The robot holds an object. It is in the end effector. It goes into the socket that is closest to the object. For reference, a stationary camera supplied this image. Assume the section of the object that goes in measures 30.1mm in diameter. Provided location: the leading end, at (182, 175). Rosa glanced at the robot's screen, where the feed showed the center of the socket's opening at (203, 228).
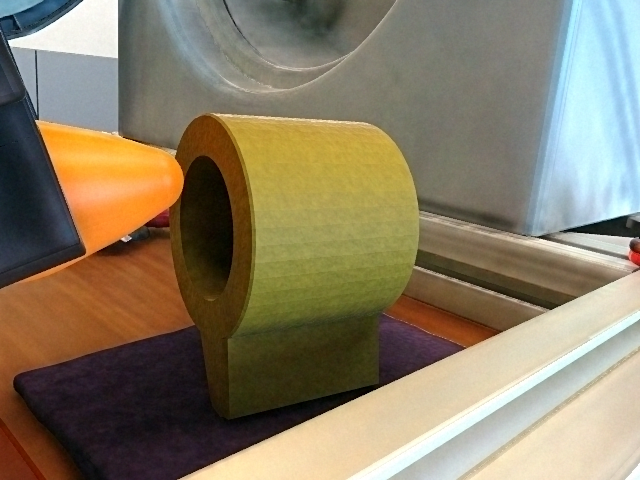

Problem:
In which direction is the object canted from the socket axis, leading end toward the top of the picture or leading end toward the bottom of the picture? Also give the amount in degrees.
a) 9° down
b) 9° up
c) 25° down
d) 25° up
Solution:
b

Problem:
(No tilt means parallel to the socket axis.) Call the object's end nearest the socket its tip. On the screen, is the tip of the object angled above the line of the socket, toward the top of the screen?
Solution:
Yes

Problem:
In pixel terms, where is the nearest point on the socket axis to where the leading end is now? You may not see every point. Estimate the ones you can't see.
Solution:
(177, 229)

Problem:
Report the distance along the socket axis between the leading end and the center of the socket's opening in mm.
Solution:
6.8 mm

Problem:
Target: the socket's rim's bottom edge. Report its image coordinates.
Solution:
(206, 300)

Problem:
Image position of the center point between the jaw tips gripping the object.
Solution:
(20, 256)

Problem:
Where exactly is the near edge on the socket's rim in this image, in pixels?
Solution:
(233, 230)

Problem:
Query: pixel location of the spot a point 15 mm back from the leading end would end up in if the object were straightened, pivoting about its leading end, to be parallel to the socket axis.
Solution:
(115, 175)

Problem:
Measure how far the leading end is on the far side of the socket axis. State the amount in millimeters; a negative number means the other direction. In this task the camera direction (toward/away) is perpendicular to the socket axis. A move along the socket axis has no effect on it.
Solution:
-5.2

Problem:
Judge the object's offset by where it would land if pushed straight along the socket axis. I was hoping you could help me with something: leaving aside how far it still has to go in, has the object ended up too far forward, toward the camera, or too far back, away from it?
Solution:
forward

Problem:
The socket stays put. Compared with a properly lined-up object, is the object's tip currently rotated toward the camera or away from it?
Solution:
The tip is rotated 4° toward the camera.

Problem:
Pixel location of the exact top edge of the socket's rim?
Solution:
(200, 155)

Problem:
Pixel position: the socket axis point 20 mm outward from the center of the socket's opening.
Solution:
(120, 232)

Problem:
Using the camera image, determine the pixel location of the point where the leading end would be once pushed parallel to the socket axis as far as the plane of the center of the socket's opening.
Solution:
(209, 175)

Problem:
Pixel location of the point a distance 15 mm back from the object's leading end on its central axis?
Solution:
(115, 185)

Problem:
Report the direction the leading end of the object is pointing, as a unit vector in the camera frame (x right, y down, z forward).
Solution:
[0.86, -0.21, 0.46]
